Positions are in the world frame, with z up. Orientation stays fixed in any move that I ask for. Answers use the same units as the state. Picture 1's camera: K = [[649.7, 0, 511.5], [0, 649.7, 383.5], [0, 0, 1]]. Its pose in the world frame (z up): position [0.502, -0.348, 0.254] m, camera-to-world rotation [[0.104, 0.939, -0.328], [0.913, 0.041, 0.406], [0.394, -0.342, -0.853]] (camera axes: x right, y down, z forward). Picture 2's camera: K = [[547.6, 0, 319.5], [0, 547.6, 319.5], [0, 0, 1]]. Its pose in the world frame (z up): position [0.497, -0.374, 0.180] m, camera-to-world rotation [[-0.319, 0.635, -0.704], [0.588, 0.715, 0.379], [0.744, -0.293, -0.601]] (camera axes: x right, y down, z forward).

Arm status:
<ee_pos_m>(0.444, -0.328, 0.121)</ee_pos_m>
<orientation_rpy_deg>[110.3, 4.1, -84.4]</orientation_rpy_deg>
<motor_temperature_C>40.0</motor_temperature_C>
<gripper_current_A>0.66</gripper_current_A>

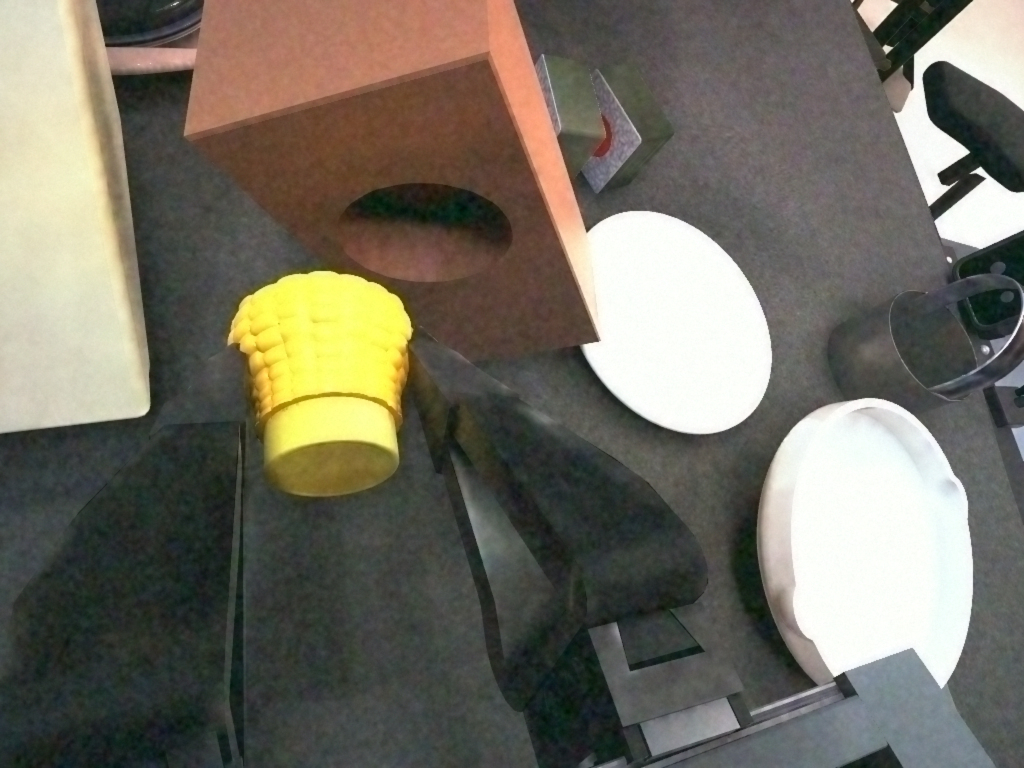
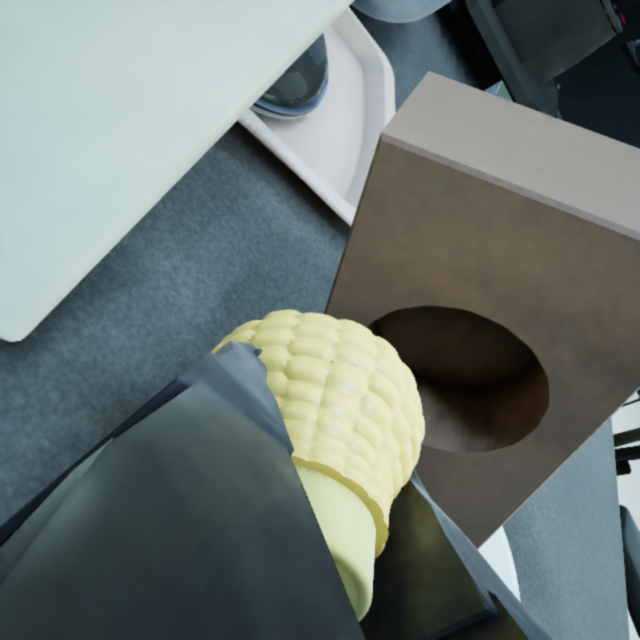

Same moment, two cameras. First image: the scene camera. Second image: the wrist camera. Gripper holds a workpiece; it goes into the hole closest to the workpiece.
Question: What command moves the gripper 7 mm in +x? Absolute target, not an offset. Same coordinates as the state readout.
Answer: (0.451, -0.328, 0.121)
